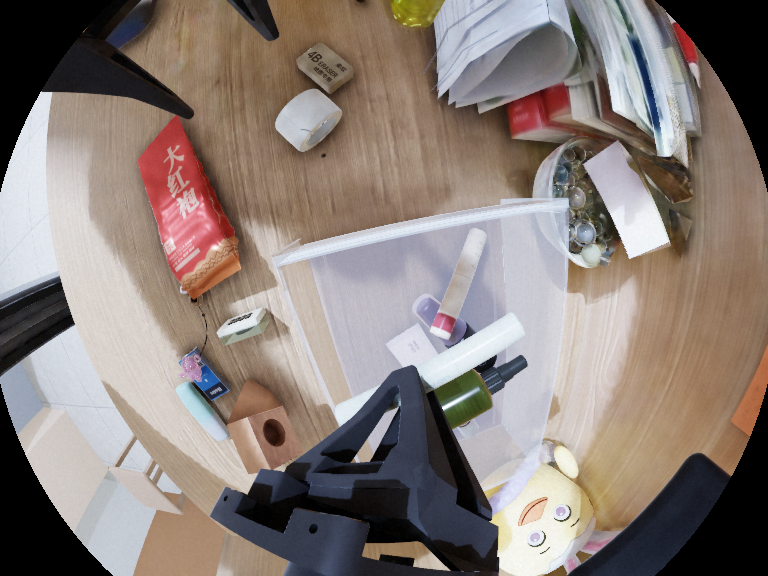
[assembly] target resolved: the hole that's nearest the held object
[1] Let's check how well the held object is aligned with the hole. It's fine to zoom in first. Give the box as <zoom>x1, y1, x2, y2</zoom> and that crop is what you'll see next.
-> <zoom>230, 370, 380, 520</zoom>
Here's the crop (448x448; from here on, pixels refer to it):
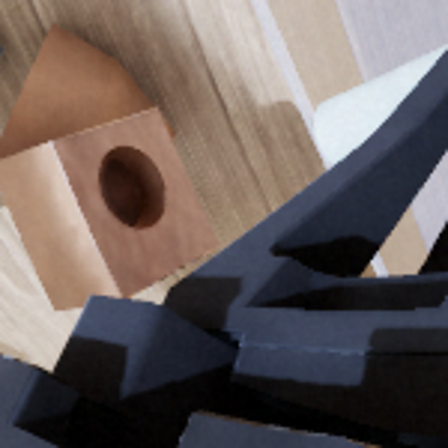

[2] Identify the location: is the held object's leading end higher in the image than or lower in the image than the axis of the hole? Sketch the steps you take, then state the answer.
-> Leading end at (339, 138), hole at (133, 187)
Gap along the axis ≈ 62.6 mm
Pushed straight in, it lands at (139, 201)
Its miss has a component of 15.9 px down in the image
Scale that way ≈ 4.09 px/mm
Offset = 15.9 / 4.09 = 3.9 mm
Answer: lower
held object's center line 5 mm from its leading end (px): (358, 130)
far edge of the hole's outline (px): (163, 178)
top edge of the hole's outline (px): (119, 146)
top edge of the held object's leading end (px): (322, 102)
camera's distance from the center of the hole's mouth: 21.0 cm
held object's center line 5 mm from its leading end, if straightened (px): (358, 131)
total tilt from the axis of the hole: 3 degrees
